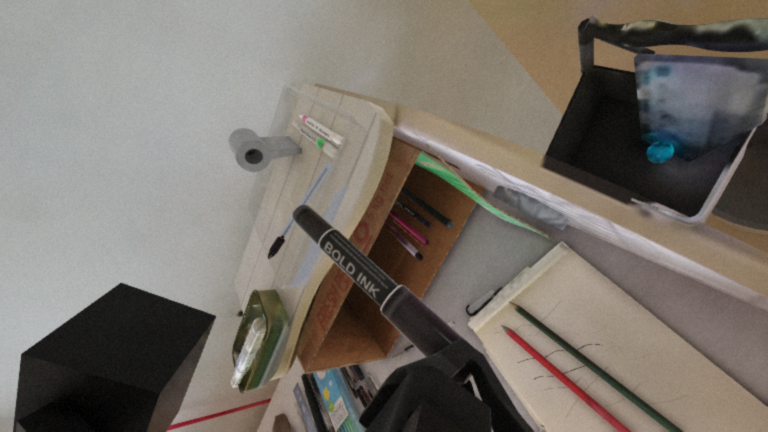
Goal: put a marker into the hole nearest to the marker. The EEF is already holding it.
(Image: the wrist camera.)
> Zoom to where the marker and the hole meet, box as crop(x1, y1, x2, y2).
crop(190, 80, 370, 260)
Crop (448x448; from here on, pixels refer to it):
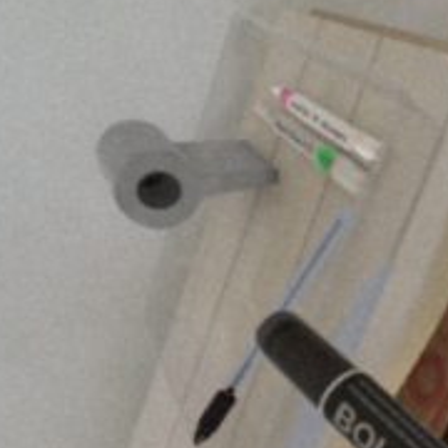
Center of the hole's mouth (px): (159, 191)

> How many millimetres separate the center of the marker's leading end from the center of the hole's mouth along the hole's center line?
Unclear from this far: about 119 to 155 mm. A closer look would settle it.
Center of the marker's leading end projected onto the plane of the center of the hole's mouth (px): (162, 171)

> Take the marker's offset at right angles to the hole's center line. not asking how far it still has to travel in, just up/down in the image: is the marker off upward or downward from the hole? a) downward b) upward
b

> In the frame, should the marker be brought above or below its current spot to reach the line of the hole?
Below

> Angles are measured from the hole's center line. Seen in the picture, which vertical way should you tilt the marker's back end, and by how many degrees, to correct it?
Up, 13.5°
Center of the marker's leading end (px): (272, 326)
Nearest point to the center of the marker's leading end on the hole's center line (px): (266, 353)

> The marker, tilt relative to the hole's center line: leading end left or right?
Left

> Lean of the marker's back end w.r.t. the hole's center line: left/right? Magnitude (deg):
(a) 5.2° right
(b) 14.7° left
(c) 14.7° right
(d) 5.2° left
c
